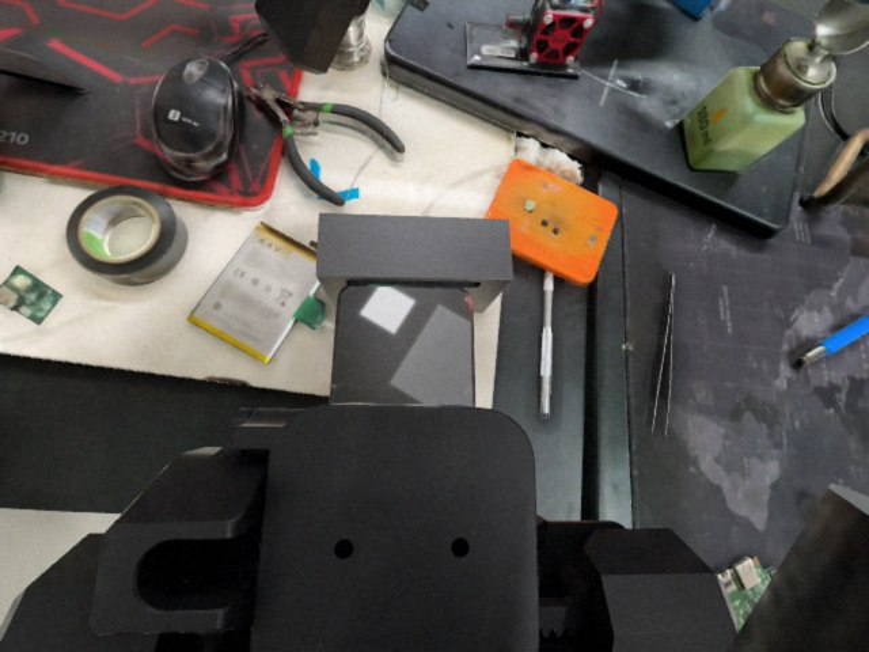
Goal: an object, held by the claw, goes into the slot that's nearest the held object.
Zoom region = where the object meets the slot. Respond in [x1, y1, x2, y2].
[310, 200, 560, 450]
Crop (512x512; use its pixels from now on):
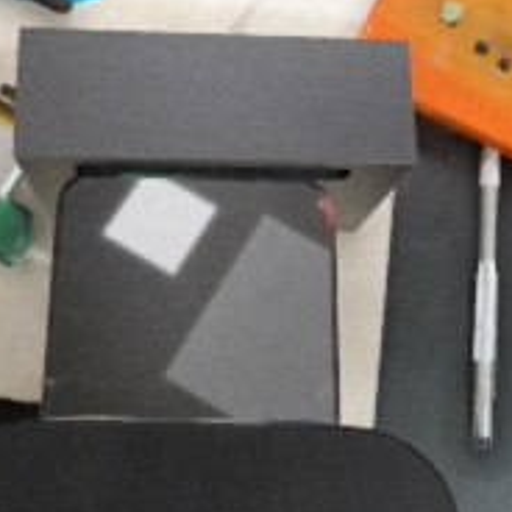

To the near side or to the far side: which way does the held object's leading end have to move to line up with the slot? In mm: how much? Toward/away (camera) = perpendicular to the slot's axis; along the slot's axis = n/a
Hard to tell from this view: somewhere between 3.0 mm to the near side and 8.0 mm to the far side. I'd look again from closer, or from another side.

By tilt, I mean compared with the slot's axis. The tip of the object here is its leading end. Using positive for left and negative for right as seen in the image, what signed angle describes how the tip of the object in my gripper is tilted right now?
-2°

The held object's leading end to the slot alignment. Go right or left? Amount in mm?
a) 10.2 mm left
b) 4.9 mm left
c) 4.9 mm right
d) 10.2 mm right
c

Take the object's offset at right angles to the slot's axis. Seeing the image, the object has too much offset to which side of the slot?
The left

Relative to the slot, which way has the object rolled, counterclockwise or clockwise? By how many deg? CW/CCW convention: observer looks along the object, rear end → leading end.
Counterclockwise, 1°

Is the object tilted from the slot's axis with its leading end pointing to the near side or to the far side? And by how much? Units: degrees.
Far side, 2°

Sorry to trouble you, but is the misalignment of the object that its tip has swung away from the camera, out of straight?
Yes
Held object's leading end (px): (198, 178)
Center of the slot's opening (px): (215, 172)
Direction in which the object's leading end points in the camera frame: [0.00, -0.96, 0.27]
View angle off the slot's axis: 71°
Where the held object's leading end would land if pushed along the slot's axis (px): (198, 167)
